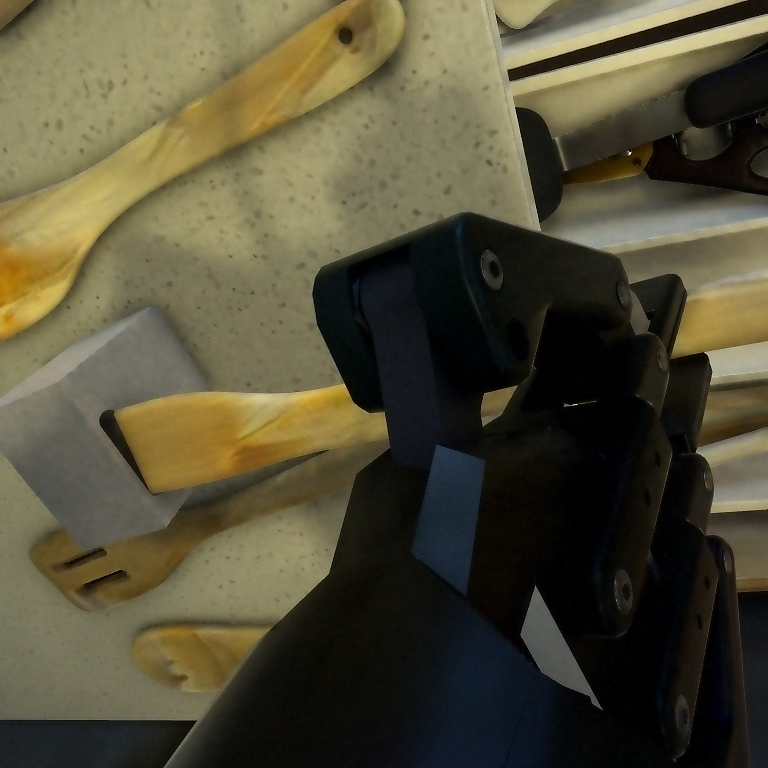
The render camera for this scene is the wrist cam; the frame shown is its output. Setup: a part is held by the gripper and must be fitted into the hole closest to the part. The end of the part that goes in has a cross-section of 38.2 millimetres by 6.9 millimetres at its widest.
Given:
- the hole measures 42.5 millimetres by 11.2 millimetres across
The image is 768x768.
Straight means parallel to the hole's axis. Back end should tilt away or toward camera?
away
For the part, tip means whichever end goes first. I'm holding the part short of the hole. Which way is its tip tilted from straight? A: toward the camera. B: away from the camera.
B
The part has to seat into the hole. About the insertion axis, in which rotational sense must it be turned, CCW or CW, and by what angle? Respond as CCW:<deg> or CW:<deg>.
CCW:13
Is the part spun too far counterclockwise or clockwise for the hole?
Clockwise
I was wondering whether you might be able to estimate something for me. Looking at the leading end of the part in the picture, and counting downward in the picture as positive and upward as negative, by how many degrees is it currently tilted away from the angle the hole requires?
-3°
